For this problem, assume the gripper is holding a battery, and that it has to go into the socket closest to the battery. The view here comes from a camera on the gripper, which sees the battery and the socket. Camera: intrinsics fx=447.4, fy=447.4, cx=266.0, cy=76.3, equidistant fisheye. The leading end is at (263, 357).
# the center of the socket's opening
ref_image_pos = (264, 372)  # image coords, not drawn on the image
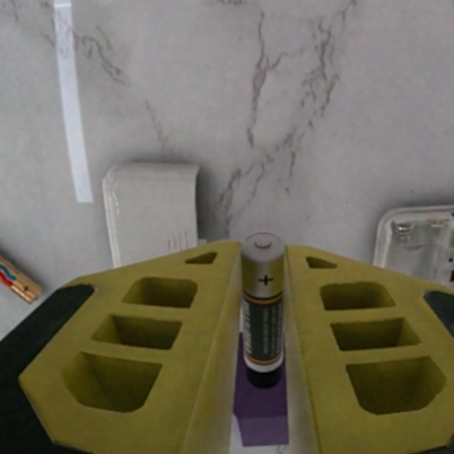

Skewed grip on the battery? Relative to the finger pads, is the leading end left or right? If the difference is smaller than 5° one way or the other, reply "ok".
ok

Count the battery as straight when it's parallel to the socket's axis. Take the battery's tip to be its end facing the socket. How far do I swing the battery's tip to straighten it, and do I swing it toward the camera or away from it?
11°, away from the camera

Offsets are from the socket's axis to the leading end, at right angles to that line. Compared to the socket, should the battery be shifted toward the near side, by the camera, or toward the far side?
Toward the far side, 3.4 mm.

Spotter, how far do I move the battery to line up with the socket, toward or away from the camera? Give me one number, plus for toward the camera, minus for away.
-3.4 mm

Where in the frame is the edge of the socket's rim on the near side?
(264, 388)

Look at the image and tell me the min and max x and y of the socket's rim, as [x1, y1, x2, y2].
[245, 356, 282, 388]

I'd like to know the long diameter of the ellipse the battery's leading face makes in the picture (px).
38

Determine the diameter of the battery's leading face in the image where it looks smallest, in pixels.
30

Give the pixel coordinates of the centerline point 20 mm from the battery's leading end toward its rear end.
(263, 313)

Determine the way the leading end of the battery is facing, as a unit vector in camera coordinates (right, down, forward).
[0.00, 0.93, 0.36]

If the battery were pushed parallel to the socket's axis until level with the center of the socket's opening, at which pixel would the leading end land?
(263, 382)

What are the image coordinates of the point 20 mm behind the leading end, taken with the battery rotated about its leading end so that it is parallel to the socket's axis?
(263, 326)
